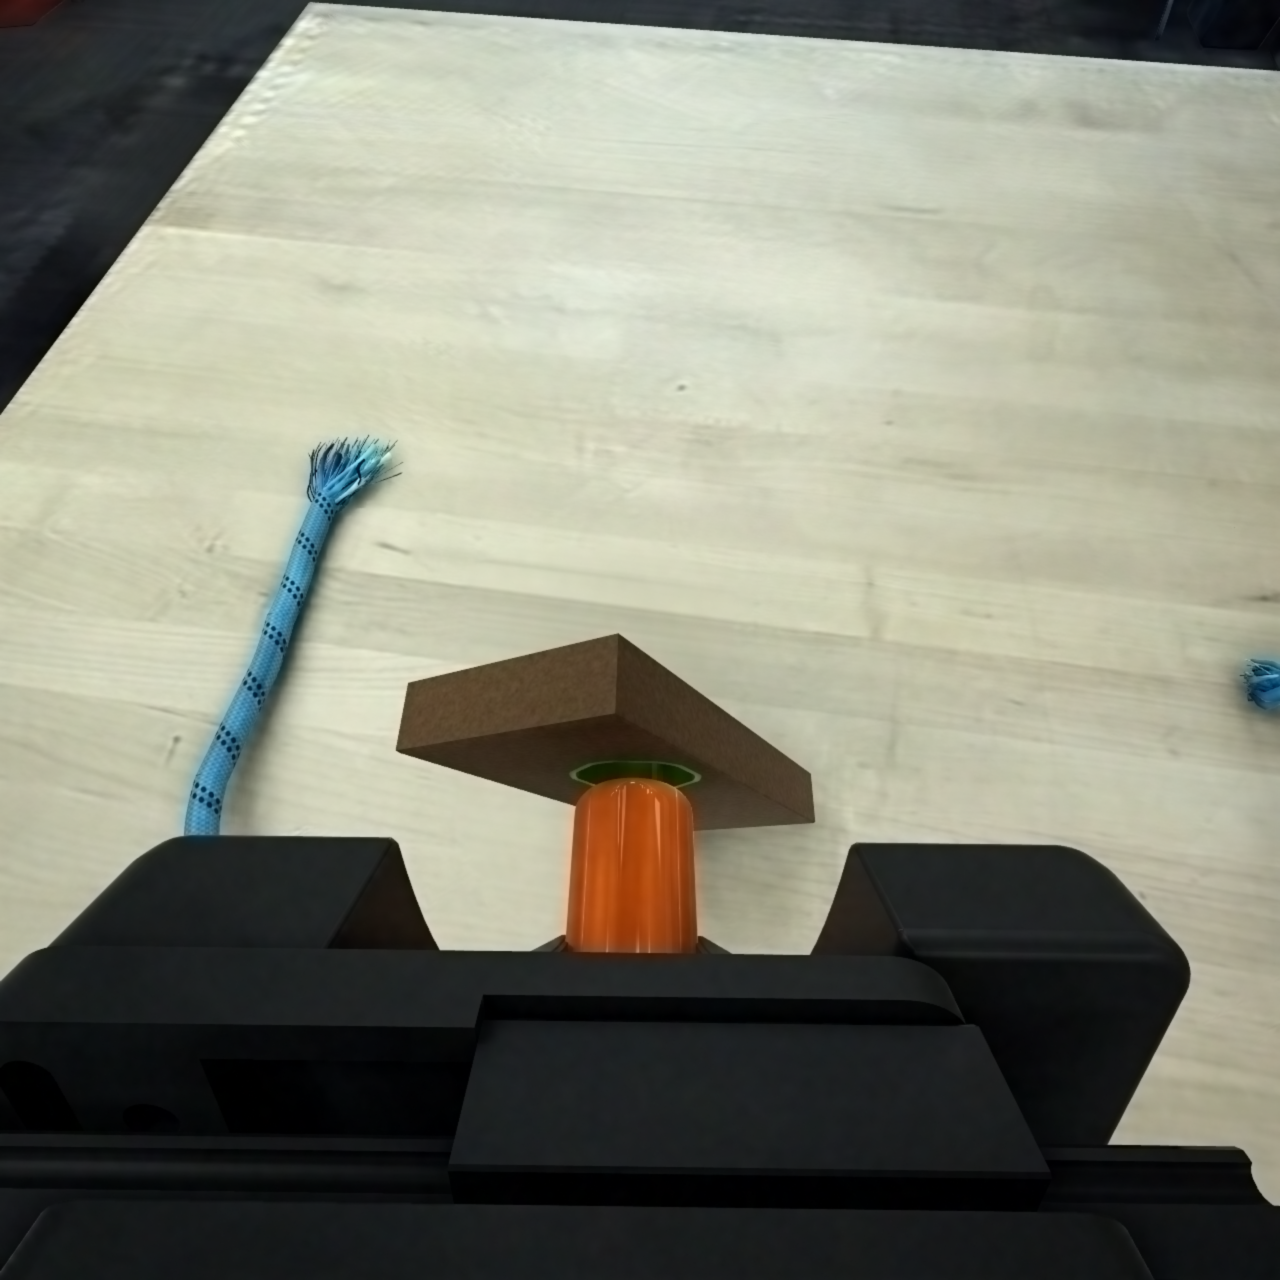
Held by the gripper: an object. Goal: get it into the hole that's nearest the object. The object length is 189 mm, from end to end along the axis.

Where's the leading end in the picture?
[634, 792]
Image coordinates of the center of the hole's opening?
[635, 776]
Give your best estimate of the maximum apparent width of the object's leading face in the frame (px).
98 px
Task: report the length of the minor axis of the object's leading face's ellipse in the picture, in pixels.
38 px
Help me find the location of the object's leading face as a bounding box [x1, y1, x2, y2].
[584, 772, 682, 810]
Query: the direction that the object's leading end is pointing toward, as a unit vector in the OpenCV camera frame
[0.01, -0.81, 0.58]
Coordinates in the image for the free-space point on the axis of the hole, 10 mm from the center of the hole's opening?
[634, 812]
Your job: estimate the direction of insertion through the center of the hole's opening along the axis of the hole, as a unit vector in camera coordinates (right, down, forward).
[0.02, -0.91, 0.42]
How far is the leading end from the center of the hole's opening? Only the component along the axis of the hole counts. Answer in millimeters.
8.9 mm
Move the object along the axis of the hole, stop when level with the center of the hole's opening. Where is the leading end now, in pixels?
[634, 758]
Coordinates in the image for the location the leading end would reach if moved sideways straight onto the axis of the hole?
[634, 808]
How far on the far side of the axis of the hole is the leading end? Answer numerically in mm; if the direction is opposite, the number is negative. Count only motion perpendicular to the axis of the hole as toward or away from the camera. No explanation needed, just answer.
-20.4
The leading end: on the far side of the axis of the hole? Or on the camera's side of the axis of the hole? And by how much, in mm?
Camera's side, 20.4 mm
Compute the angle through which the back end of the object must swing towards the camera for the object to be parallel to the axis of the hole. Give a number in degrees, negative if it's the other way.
-10
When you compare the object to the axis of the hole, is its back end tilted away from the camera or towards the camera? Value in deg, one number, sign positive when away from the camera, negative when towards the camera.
-10
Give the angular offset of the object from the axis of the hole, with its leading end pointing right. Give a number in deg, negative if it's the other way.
0
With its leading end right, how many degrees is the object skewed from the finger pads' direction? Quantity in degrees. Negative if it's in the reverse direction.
0
